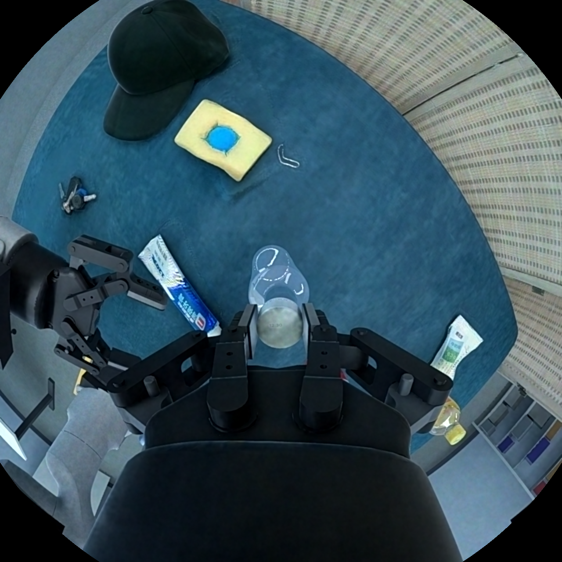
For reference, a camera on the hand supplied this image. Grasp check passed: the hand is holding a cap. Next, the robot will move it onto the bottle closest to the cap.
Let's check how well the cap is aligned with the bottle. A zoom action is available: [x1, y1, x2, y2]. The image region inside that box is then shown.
[220, 250, 320, 350]
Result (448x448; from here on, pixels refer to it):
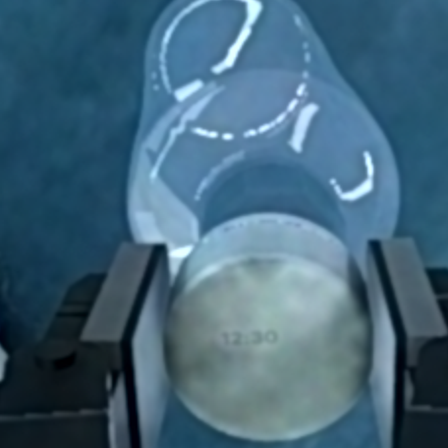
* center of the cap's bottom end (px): (269, 303)
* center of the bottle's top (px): (275, 253)
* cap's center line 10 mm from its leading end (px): (268, 332)
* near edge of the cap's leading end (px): (252, 213)
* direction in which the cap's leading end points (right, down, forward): [0.01, -0.29, 0.96]
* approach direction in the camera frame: [-0.07, -0.27, 0.96]
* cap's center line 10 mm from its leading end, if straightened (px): (274, 331)
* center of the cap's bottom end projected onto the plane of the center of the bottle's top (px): (262, 265)

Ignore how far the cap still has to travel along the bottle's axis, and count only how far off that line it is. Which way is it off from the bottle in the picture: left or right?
Left

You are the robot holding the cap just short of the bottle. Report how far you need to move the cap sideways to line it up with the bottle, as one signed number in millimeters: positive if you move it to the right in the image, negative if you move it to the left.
+3 mm

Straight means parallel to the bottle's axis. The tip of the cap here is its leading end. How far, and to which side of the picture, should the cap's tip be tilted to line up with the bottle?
5° to the left

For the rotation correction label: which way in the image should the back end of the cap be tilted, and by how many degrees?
Right, 5°

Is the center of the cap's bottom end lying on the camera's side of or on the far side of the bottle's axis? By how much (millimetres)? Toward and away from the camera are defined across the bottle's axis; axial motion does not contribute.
2 mm to the far side

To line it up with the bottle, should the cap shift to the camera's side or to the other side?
the camera's side
